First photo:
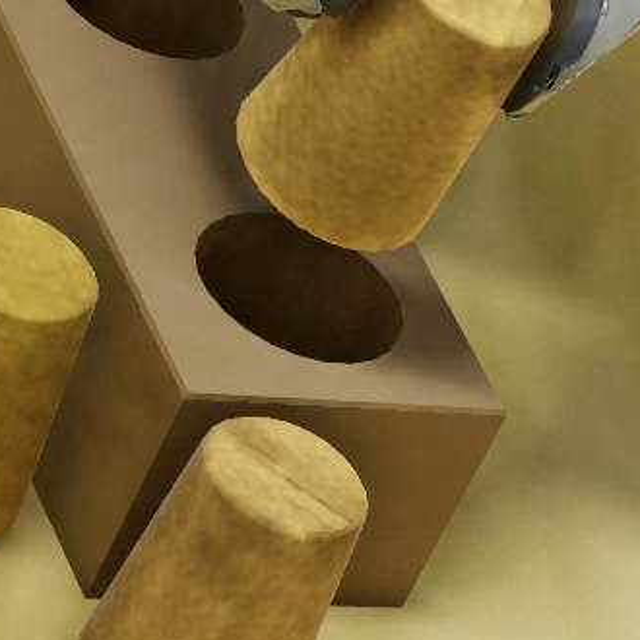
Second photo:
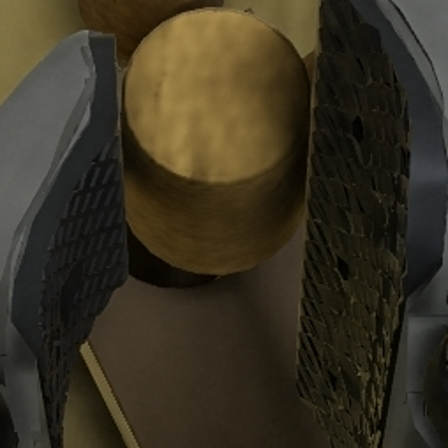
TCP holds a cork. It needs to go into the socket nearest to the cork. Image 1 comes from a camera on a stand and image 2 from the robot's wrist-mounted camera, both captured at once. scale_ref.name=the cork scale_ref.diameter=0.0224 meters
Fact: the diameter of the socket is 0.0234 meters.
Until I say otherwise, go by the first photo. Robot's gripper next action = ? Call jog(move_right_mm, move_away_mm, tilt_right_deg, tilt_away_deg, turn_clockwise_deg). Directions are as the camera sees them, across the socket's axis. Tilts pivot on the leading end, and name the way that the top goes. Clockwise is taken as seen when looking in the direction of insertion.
jog(2.7, 0.2, -9, 6, 0)
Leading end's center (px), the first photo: [329, 169]
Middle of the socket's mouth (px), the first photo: [299, 287]
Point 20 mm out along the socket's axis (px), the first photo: [373, 142]
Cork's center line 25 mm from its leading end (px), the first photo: [450, 12]
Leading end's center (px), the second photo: [214, 179]
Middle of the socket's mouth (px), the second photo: [176, 194]
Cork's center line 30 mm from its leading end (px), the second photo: [216, 93]
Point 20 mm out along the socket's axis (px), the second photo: [196, 170]
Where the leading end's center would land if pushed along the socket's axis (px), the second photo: [198, 197]
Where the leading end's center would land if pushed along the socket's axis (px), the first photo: [275, 276]

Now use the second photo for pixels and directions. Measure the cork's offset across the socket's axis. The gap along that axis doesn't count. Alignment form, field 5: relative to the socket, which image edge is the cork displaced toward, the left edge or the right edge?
Right edge
